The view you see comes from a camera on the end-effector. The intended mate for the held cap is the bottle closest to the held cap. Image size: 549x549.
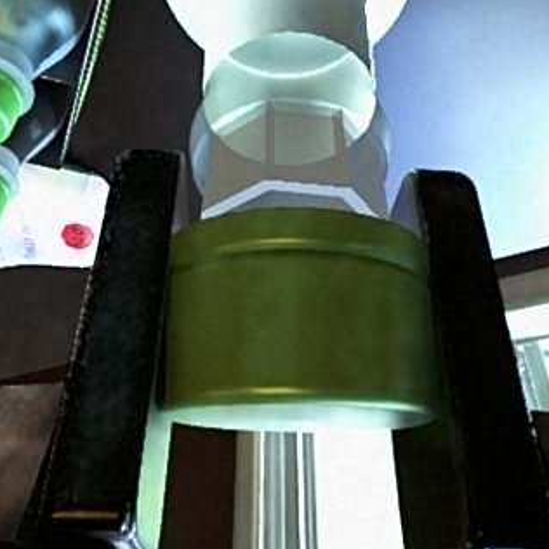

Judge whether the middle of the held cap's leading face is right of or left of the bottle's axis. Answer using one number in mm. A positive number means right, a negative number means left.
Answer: 0
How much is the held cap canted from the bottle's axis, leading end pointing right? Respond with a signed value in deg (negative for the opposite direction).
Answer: 1
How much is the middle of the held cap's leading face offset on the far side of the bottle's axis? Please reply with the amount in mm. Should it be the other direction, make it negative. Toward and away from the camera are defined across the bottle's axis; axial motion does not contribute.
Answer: -3
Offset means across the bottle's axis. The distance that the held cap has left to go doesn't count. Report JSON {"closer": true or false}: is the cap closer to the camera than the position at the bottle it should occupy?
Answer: {"closer": true}
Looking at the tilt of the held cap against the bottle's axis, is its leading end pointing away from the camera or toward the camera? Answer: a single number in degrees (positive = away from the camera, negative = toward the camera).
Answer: -16
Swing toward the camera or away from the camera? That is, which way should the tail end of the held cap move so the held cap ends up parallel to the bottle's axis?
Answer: Toward
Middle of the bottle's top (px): (291, 245)
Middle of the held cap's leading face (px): (294, 259)
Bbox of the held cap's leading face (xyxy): [163, 205, 428, 295]
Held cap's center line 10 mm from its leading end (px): (294, 355)
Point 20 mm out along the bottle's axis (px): (294, 421)
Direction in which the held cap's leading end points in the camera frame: [0.02, -0.90, 0.43]
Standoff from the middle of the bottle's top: 4 mm
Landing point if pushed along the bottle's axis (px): (294, 229)
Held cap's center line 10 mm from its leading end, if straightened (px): (296, 346)
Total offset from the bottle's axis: 3 mm
